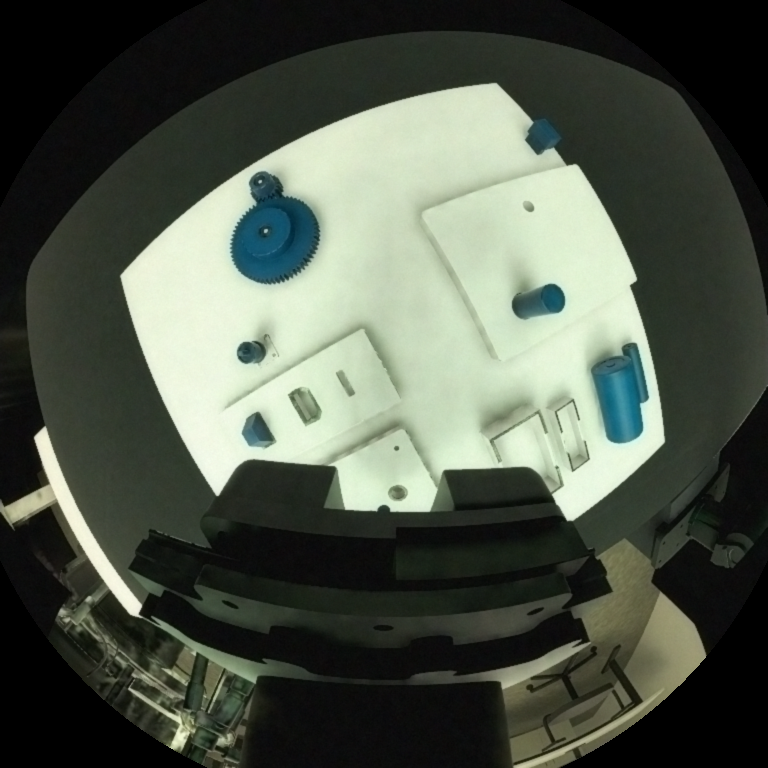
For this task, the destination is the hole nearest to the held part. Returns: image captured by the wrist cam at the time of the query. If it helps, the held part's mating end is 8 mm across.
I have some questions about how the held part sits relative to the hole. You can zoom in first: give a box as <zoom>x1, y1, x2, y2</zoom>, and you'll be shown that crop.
<zoom>340, 430, 440, 530</zoom>
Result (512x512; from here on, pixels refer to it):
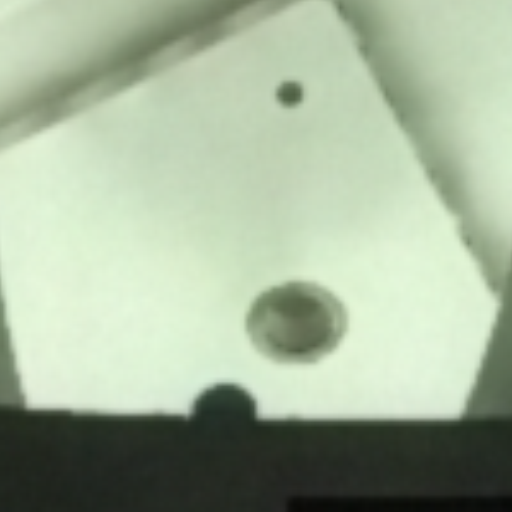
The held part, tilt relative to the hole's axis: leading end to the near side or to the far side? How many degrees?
Hard to tell from this view: probably between 14° to the near side and 27° to the far side. A closer look or another angle would help.
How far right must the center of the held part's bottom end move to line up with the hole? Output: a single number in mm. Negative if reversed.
9.9
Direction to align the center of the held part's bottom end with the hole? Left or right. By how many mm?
Right, 9.9 mm
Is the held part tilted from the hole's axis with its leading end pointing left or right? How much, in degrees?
Unclear from this view: probably between 11° left and 30° right. A closer look or another angle would help.
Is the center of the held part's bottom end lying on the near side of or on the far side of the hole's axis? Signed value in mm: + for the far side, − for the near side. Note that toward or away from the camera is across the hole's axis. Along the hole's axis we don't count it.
2.2
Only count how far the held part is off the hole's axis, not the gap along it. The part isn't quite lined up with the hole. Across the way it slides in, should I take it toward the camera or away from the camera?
toward
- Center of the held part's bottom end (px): [224, 411]
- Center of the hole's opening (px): [298, 323]
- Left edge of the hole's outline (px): [263, 325]
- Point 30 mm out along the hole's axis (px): [311, 447]
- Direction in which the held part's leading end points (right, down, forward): [0.00, 0.02, 1.00]
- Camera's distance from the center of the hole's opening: 19.9 cm
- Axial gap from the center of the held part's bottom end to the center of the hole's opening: 17.4 mm
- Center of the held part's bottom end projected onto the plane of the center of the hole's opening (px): [223, 342]
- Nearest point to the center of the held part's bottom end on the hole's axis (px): [305, 391]
